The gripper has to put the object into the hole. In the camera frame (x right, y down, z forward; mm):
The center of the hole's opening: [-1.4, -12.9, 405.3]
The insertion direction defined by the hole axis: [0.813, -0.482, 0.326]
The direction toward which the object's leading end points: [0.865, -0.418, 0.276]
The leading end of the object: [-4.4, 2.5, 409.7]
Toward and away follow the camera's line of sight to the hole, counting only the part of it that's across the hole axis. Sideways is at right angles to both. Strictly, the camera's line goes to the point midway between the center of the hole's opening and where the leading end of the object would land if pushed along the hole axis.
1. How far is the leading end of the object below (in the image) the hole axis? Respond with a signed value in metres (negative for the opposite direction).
0.0118
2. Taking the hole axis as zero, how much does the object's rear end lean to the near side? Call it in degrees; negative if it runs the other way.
-3
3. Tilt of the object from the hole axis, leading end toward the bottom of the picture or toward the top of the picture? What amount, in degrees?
Down, 5°
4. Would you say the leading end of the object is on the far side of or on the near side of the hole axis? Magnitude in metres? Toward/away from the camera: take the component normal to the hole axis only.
Far side, 0.0074 m
